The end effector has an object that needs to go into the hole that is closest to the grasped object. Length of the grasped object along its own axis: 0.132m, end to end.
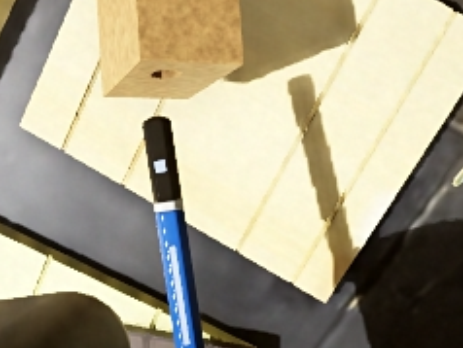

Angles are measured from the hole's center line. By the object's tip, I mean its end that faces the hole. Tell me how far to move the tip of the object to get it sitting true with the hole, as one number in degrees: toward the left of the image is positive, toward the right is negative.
-5°
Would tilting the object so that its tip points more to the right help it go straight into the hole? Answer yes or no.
yes
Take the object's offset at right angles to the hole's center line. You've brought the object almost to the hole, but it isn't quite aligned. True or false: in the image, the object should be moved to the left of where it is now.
False
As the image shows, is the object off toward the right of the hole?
No
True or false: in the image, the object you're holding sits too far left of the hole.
True
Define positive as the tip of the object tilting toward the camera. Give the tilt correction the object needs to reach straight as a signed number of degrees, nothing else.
-5
